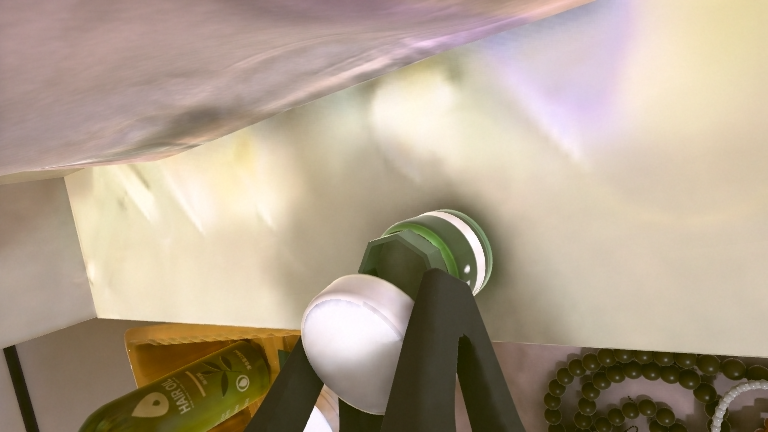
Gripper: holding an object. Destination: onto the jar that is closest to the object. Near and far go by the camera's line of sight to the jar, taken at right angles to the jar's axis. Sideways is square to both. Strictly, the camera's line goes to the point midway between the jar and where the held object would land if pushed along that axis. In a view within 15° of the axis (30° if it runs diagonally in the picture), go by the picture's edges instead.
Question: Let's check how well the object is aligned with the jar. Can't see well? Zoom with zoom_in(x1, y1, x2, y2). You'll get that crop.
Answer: zoom_in(300, 150, 540, 390)
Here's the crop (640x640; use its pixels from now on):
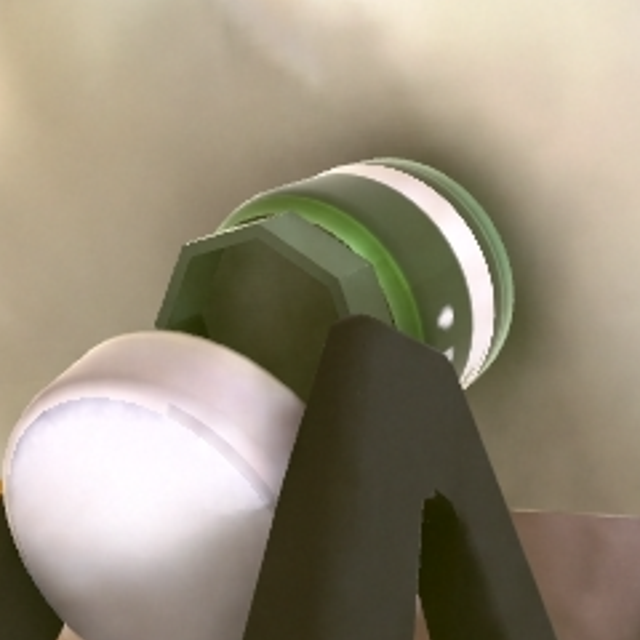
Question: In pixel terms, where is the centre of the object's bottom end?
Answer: (205, 490)
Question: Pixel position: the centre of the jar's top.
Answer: (257, 352)
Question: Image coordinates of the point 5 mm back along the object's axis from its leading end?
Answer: (174, 521)
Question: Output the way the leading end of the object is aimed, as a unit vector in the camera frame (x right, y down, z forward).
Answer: [0.51, -0.34, 0.79]
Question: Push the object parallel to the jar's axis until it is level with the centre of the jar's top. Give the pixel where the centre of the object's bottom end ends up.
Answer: (311, 427)
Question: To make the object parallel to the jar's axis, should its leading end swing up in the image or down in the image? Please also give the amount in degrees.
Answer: 10° down
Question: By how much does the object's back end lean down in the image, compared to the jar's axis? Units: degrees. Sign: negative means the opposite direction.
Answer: +10
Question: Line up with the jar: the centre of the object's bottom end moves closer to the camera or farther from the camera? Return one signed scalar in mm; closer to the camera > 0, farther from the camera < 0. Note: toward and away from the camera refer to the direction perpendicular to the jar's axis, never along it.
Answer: -1.5
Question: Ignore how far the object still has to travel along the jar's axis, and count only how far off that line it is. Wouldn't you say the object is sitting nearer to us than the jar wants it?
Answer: Yes
